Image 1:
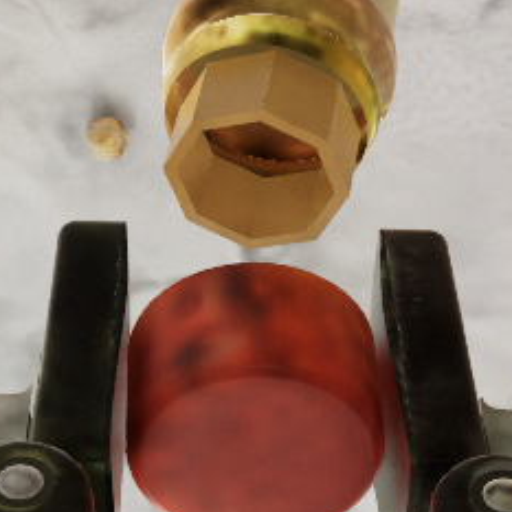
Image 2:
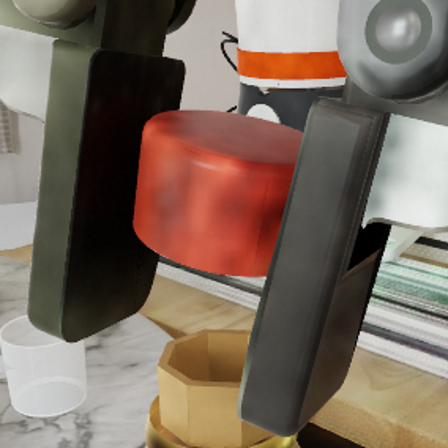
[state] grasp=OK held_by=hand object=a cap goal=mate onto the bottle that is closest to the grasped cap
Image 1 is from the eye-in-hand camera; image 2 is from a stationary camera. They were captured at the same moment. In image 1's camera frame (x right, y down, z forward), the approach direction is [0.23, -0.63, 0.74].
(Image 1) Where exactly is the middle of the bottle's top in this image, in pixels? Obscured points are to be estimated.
(255, 181)
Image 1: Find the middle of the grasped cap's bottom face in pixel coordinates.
(250, 353)
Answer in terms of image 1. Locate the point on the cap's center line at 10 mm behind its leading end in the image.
(255, 428)
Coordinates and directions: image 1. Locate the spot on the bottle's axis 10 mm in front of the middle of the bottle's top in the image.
(239, 245)
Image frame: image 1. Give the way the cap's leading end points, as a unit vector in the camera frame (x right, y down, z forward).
[0.03, -0.62, 0.78]
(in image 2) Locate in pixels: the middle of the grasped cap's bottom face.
(223, 235)
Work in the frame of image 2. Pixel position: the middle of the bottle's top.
(221, 355)
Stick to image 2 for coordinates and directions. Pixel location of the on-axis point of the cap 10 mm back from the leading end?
(236, 164)
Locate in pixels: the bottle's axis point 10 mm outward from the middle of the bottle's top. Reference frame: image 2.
(220, 295)
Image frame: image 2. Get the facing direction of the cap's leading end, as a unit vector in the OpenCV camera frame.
[-0.17, 0.88, 0.44]
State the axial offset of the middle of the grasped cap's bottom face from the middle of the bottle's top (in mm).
20.7 mm
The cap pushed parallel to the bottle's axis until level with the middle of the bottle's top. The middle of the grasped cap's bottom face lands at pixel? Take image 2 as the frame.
(226, 372)
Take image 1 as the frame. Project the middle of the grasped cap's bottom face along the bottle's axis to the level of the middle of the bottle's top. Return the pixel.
(281, 214)
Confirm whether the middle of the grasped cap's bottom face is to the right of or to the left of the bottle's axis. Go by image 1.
Right
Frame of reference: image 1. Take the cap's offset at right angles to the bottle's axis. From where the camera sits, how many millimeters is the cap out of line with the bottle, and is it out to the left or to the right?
3.4 mm, to the right
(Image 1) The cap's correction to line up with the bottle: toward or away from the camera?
Toward
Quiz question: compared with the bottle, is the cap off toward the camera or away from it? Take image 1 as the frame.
Away from it
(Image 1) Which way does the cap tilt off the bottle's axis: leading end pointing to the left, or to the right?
Left
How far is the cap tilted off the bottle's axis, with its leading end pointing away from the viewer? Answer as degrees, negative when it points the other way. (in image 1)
3
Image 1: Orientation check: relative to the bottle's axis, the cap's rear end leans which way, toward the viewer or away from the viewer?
Toward
